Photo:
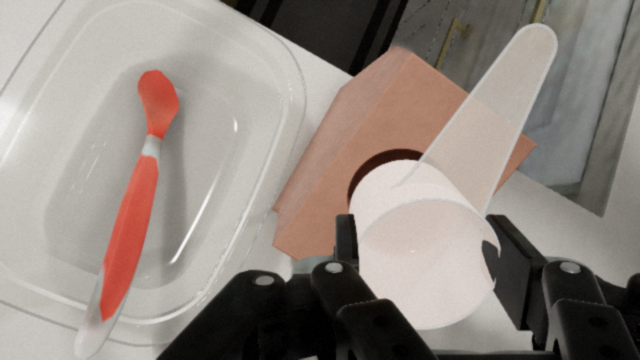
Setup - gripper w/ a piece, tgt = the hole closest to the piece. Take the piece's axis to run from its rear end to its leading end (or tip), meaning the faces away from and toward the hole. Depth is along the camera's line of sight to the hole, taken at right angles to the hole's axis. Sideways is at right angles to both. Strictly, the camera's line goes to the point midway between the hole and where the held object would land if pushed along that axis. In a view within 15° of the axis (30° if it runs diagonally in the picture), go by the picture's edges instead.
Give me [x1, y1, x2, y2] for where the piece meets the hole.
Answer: [270, 100, 470, 300]
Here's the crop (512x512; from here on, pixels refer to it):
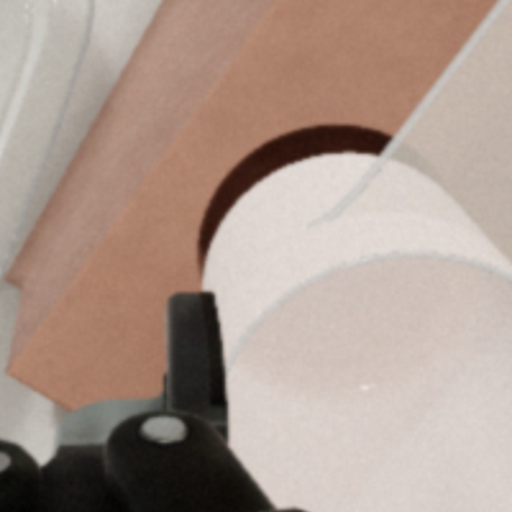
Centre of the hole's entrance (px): [328, 251]
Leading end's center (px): [337, 277]
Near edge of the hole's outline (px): [279, 136]
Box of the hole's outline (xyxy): [197, 124, 459, 368]
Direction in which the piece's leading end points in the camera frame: [0.00, -0.34, 0.94]
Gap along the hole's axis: 19.5 mm
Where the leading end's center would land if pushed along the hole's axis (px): [319, 234]

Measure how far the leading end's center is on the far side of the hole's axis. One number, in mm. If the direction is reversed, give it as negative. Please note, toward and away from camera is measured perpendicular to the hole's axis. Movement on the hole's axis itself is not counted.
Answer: -3.6

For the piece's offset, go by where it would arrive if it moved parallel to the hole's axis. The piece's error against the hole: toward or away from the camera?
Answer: Toward

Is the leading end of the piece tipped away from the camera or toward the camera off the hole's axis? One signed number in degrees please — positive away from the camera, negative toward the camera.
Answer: 0

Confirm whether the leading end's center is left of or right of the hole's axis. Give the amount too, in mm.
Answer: Left, 0.4 mm
